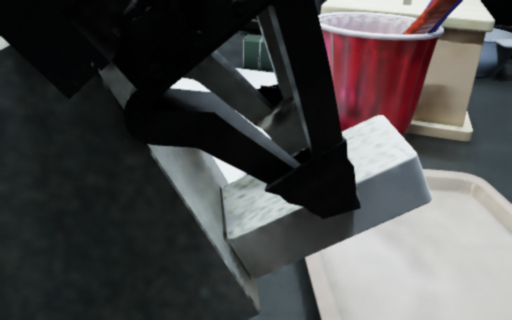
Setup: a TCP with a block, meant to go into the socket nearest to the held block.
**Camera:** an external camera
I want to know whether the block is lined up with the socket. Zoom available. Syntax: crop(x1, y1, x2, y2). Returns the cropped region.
crop(140, 10, 450, 320)
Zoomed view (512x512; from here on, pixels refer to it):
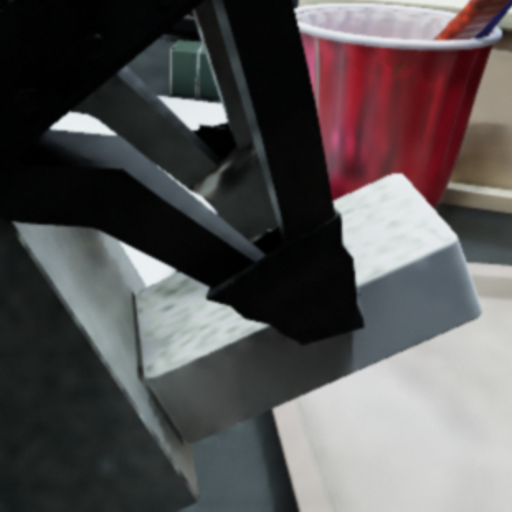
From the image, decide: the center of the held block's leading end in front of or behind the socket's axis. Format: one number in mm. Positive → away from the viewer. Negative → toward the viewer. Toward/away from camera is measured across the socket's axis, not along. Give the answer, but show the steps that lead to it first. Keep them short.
Leading end at (158,365), socket at (156,363)
Gap along the axis ≈ 0.4 mm
Pushed straight in, it lands at (157,366)
Its miss has a component of 0.2 px toward the viewer
Scale that way ≈ 0.93 px/mm
Offset = 0.2 / 0.93 = 0.2 mm
=> -0.2
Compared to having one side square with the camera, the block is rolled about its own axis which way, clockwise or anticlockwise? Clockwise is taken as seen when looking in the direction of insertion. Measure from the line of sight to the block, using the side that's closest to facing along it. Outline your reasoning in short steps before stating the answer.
Across its leading end, its midline runs from (138,333) to (177,396)
Square to the camera, that would run from (140,324) to (176,406)
So it's rolled about 35° anticlockwise
=> anticlockwise
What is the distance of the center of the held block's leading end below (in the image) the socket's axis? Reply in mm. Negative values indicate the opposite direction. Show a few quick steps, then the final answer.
Leading end at (158,365), socket at (156,363)
Gap along the axis ≈ 0.4 mm
Pushed straight in, it lands at (157,366)
Its miss has a component of 2.4 px toward the bottom of the picture
Scale that way ≈ 4.3 px/mm
Offset = 2.4 / 4.3 = 0.6 mm
=> 0.6
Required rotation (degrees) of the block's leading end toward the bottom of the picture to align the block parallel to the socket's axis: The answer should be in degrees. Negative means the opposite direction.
1
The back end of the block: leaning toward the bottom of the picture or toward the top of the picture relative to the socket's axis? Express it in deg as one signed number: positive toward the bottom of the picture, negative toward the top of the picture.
1
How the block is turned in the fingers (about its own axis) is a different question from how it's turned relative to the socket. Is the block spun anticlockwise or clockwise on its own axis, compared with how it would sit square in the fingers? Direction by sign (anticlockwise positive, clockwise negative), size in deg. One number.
2
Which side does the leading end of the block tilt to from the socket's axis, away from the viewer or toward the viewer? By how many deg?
1 degree toward
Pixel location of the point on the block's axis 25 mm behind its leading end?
(255,320)
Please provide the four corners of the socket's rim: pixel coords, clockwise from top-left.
(131,289), (170,352), (183,447), (138,378)
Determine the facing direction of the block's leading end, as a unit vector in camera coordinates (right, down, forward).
[-0.90, 0.43, 0.11]
